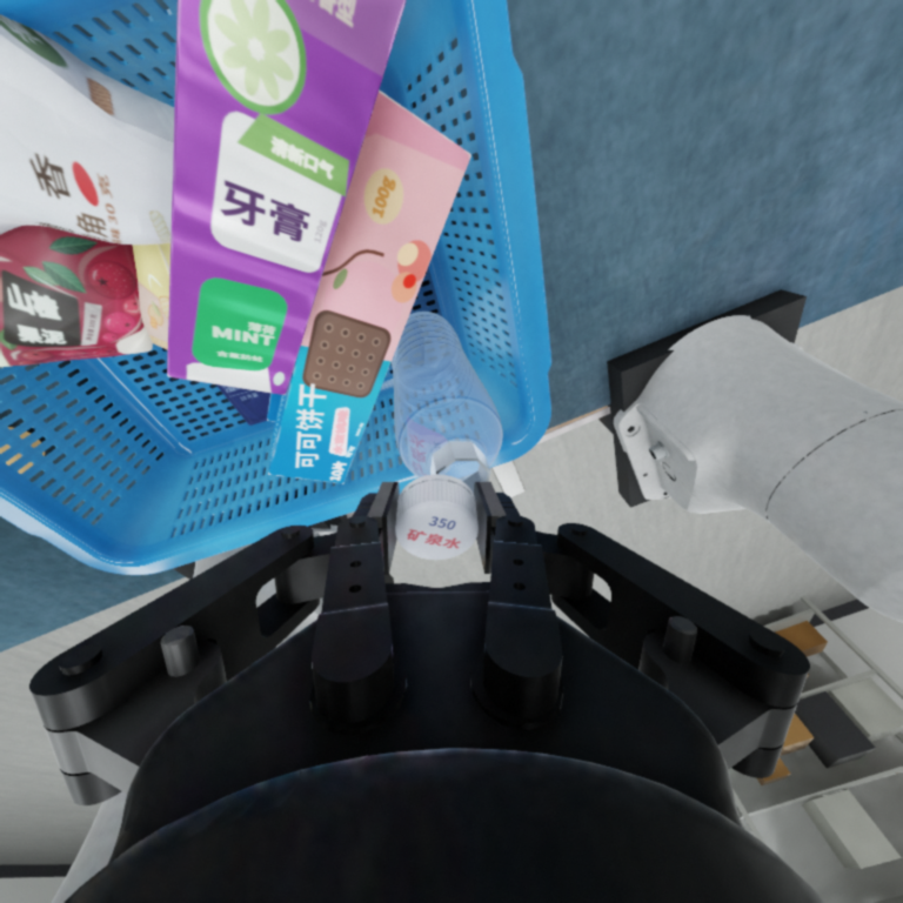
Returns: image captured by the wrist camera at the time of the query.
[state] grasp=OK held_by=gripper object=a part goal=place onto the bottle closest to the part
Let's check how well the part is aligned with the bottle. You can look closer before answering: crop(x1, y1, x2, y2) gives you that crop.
crop(340, 400, 540, 600)
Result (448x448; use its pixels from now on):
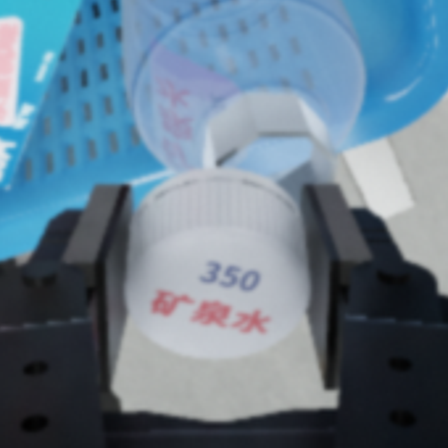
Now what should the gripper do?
Tilt the part's back end 7° right and 3° away from the camera, pivoting on its leading end. Shift the part 13.5 mm right and 2.4 mm away from the camera. Then push it straight on.
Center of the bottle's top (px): (274, 181)
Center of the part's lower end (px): (217, 234)
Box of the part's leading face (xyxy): [130, 166, 303, 294]
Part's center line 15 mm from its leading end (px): (218, 293)
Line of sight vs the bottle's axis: 43°
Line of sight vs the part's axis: 43°
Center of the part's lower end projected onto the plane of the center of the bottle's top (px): (208, 188)
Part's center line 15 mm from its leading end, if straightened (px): (228, 294)
